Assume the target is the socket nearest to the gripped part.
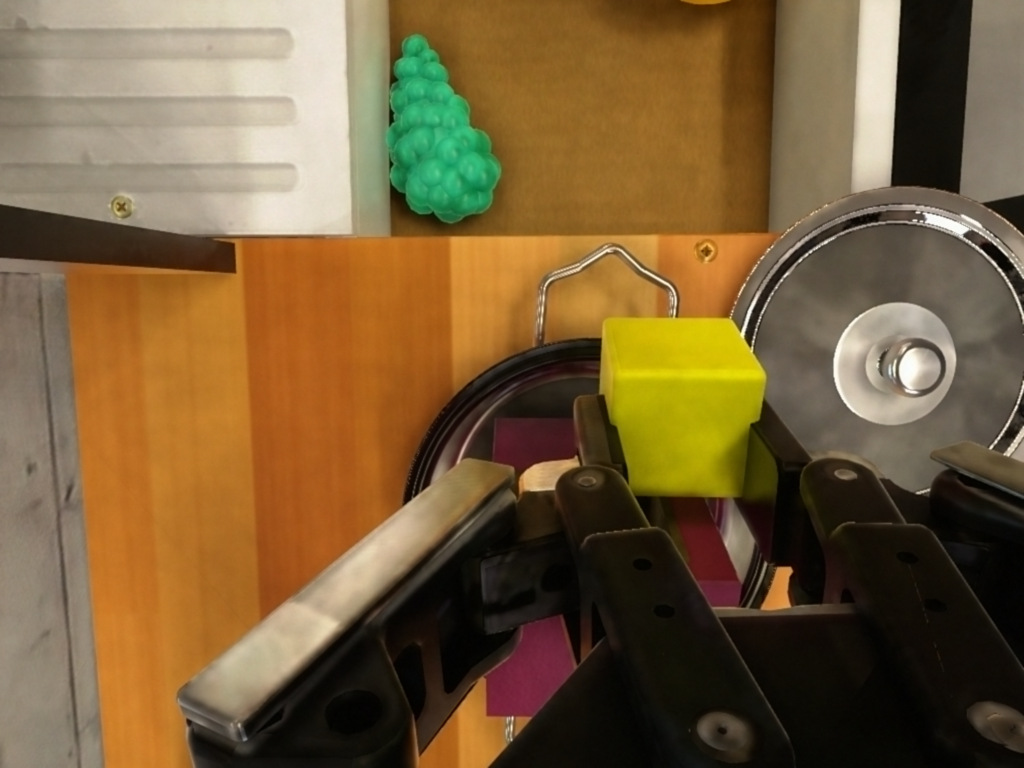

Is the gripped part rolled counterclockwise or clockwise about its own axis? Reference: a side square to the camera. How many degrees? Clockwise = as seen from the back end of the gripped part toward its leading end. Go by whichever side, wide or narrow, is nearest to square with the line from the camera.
12 degrees counterclockwise
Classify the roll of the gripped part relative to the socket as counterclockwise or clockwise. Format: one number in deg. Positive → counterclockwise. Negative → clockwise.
-2
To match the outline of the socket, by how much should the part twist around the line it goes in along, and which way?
Anticlockwise, 2°.
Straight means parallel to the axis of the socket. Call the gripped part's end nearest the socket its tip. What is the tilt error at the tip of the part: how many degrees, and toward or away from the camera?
3° away from the camera
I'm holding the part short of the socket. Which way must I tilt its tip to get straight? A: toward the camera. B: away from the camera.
A
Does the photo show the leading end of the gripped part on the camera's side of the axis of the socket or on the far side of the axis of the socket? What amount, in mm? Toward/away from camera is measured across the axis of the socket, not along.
9.9 mm to the far side
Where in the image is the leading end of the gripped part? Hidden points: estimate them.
(666,461)
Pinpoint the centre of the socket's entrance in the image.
(592,512)
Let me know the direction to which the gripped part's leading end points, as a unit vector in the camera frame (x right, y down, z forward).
[0.01, 0.90, 0.45]
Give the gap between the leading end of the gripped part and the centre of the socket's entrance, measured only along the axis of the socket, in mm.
9.1
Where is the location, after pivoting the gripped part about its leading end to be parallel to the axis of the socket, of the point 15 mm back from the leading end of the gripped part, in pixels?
(672,400)
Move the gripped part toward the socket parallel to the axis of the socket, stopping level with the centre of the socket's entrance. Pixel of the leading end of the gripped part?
(663,496)
